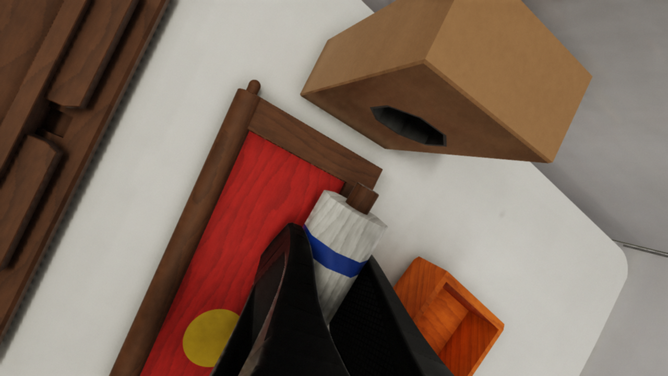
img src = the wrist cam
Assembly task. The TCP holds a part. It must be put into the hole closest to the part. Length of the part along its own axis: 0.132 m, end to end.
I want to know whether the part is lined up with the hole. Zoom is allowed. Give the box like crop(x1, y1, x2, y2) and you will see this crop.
crop(240, 0, 580, 340)
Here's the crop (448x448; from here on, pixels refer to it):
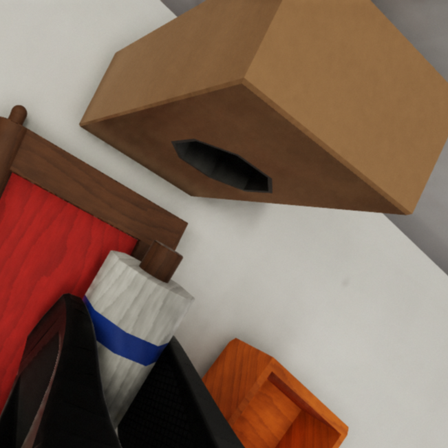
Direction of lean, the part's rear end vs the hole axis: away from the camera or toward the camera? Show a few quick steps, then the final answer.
If it were straight, the part would be seen about 85° from end-on
It's seen about 94° from end-on
Its rear end leans 94 - 85 = 9° away from the camera, so its leading end points toward the camera
So: away
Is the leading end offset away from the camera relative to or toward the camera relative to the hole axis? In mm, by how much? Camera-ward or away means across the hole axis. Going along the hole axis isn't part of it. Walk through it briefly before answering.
Leading end at (169, 248), hole at (221, 167)
Gap along the axis ≈ 26.6 mm
Pushed straight in, it lands at (213, 158)
Its miss has a component of 4.0 px toward the camera
Scale that way ≈ 1.08 px/mm
Offset = 4.0 / 1.08 = 3.7 mm
So: toward, 3.7 mm
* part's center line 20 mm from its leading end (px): (130, 312)
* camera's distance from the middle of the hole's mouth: 13.9 cm
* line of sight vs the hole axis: 74°
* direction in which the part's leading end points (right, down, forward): [0.50, -0.86, -0.11]
